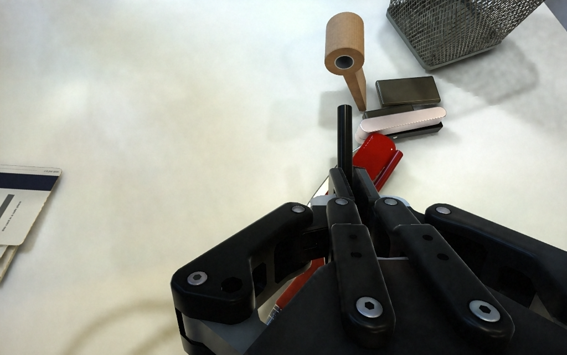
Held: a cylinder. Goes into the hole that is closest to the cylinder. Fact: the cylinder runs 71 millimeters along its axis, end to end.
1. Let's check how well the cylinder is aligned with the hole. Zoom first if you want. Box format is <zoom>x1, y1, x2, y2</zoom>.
<zoom>250, 40, 400, 190</zoom>
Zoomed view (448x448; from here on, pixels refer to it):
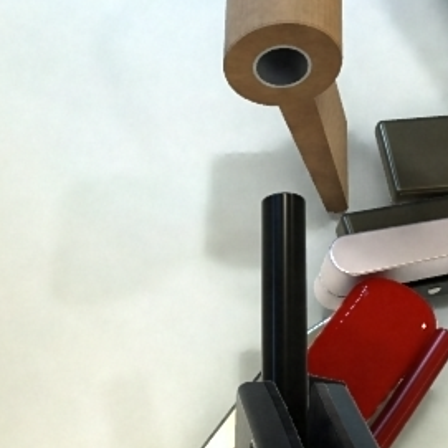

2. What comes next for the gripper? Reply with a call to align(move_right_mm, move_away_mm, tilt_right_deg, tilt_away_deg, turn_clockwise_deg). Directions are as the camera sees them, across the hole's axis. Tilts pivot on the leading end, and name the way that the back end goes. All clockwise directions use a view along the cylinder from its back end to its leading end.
align(-0.5, -6.5, -1, -12, 0)

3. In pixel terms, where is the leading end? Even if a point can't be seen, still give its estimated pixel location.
[283, 200]

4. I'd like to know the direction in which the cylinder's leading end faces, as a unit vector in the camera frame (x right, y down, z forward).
[0.03, -0.99, 0.17]

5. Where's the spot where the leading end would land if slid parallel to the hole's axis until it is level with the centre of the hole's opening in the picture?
[284, 89]
